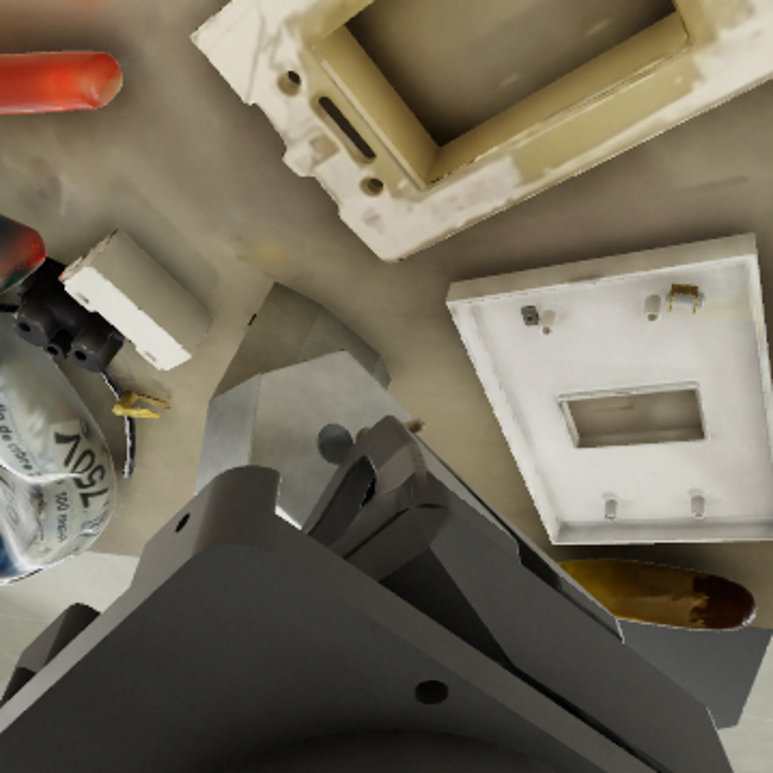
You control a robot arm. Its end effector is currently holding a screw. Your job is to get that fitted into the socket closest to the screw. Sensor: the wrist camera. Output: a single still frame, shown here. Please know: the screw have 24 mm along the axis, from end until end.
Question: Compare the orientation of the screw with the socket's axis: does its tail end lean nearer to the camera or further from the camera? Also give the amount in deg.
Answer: 0°
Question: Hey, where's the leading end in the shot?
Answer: (364, 441)
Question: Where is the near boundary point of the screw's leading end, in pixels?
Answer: (353, 444)
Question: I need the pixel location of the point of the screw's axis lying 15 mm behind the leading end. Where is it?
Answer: (398, 430)
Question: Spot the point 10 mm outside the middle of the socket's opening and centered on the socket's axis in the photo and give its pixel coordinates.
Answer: (356, 437)
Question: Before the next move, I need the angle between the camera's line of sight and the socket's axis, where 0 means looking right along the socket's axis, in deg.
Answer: 32°
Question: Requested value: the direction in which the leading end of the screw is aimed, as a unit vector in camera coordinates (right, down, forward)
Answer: [-0.59, 0.18, 0.79]
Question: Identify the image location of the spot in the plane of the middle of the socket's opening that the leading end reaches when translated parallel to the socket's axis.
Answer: (344, 447)
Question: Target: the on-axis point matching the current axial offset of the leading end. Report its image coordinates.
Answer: (354, 437)
